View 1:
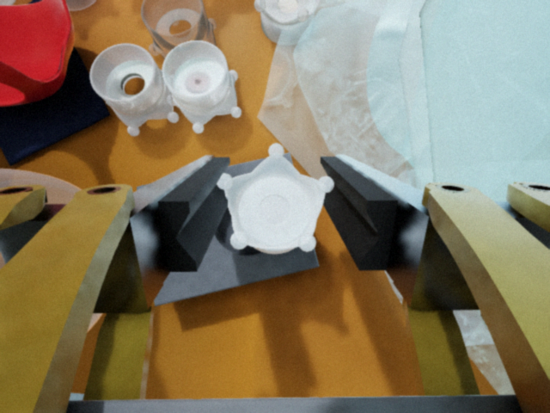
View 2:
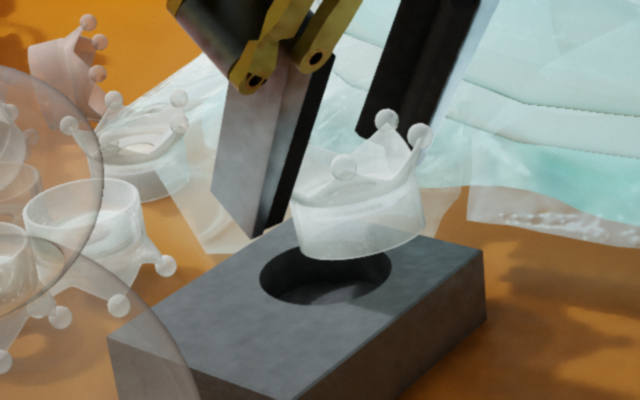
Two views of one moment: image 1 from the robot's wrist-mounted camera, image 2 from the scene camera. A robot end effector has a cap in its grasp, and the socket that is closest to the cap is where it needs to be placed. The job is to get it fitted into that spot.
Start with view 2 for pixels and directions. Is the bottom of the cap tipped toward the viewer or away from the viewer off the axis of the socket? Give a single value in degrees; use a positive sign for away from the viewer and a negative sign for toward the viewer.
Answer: -9

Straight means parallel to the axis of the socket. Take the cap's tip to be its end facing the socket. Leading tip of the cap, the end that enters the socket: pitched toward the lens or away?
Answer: Toward the lens

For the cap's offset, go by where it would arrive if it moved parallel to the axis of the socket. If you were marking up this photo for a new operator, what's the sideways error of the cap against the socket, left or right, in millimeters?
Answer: Right, 12.4 mm

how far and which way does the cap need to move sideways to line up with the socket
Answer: 12.4 mm left

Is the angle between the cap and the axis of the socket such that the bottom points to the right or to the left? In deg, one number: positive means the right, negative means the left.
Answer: 6

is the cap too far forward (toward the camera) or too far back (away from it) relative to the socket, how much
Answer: too far back, 9.2 mm
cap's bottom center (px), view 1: [274, 218]
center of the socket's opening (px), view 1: [247, 219]
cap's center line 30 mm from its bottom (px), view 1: [274, 196]
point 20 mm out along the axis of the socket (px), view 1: [242, 214]
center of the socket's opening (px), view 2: [325, 271]
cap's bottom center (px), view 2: [363, 235]
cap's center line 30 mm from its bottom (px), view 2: [341, 141]
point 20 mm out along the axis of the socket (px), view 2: [318, 211]
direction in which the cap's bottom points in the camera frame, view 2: [0.22, 0.93, 0.28]
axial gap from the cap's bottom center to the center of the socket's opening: 5.7 mm
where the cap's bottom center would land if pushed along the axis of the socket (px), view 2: [364, 252]
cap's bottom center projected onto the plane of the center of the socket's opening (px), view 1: [274, 219]
